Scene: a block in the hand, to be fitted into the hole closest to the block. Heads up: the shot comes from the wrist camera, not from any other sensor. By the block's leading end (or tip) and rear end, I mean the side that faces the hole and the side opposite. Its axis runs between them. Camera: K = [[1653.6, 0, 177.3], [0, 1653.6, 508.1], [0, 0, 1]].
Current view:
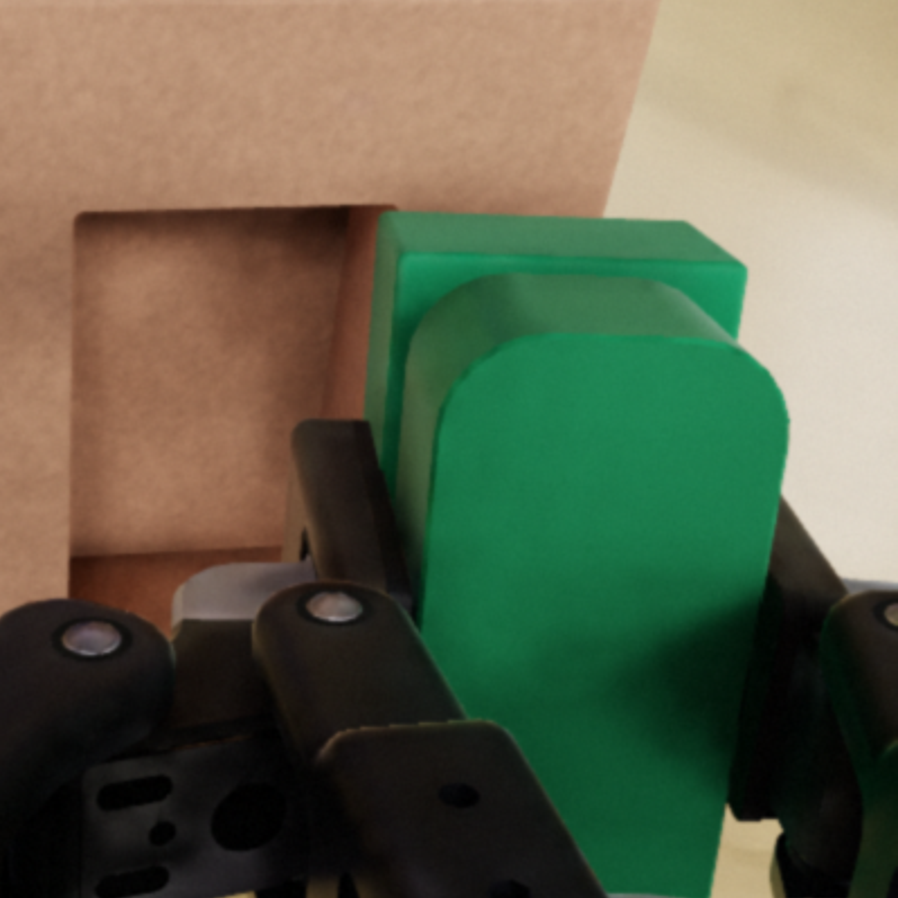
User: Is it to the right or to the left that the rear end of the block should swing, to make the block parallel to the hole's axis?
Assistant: right
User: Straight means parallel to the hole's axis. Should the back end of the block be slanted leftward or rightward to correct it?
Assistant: It should be slanted rightward.
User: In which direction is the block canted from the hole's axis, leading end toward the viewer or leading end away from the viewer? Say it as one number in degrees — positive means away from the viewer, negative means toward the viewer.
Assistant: 23.4
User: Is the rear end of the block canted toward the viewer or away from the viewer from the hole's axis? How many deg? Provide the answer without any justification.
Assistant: 23.4° toward
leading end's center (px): [503, 511]
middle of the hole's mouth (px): [216, 452]
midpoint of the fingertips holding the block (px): [511, 518]
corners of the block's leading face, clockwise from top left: [378, 209], [693, 220], [613, 776], [337, 766]
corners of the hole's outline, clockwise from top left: [73, 212], [399, 203], [326, 638], [67, 654]
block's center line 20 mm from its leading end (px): [538, 589]
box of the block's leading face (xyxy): [337, 209, 693, 776]
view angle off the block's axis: 23.5°
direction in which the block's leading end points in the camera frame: [0.02, -0.36, 0.93]
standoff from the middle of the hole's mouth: 0.018 m
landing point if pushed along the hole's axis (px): [459, 401]
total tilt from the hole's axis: 23.4°
